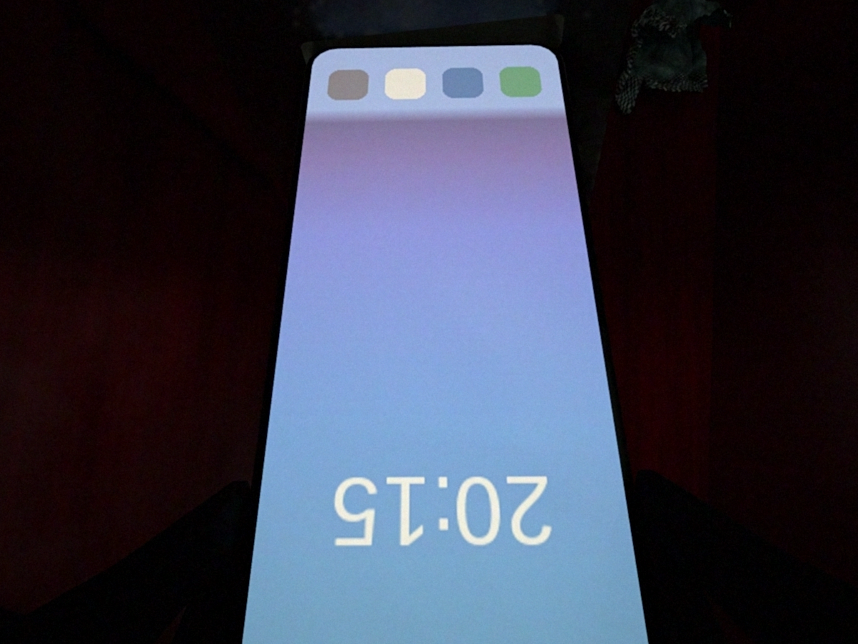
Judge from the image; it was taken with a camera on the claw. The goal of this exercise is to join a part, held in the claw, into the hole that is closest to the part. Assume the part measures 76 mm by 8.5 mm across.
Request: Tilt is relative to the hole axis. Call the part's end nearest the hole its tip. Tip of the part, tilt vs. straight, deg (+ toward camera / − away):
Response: 5°

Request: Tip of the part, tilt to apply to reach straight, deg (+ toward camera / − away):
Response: -5°

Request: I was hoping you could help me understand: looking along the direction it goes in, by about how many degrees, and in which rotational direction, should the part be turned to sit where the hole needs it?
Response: 5° counterclockwise

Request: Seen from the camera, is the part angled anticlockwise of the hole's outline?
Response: No

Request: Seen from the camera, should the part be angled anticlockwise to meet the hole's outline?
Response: Yes

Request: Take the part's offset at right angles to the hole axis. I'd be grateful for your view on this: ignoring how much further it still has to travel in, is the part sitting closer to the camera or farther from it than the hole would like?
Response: farther

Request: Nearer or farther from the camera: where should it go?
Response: nearer

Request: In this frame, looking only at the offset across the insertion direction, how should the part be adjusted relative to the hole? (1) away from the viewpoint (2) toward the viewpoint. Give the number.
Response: 2

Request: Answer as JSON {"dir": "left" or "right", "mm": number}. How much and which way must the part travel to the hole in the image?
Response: {"dir": "left", "mm": 0.9}

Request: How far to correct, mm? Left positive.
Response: 0.9 mm

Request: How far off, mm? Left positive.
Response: -0.9 mm
